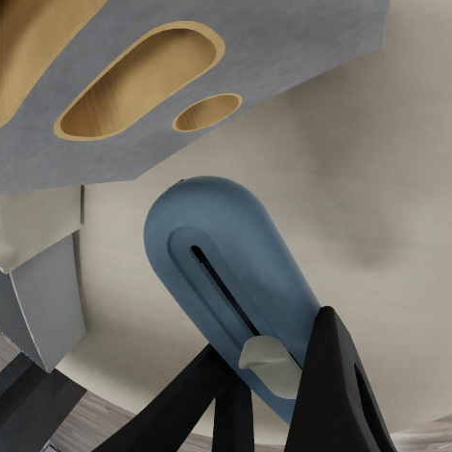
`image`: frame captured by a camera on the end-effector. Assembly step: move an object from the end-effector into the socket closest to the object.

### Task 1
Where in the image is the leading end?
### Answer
(172, 185)
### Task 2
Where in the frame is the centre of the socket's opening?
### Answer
(133, 90)
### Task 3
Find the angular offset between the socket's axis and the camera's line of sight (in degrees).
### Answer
59°
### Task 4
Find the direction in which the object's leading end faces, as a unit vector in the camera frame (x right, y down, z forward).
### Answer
[-0.47, -0.83, -0.28]
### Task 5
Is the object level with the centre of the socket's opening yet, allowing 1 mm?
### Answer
no
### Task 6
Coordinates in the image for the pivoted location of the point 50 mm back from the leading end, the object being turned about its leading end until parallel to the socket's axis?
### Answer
(265, 382)
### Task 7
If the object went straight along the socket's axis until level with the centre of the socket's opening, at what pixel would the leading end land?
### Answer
(144, 110)
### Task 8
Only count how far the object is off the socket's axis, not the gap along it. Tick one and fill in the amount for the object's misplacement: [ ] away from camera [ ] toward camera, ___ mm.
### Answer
Away from camera, 10.3 mm
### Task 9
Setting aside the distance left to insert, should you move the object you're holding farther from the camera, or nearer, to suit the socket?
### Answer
Nearer
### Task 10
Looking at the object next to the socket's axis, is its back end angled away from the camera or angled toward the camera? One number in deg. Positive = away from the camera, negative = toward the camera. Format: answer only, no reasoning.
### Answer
12
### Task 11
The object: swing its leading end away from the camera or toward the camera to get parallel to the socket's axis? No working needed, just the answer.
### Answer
away
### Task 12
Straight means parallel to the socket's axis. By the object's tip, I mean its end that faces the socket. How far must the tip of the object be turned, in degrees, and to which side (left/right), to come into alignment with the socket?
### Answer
9 degrees, right
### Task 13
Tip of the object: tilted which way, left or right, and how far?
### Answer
9° to the left
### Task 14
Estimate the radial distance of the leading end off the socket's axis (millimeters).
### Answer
10.3 mm
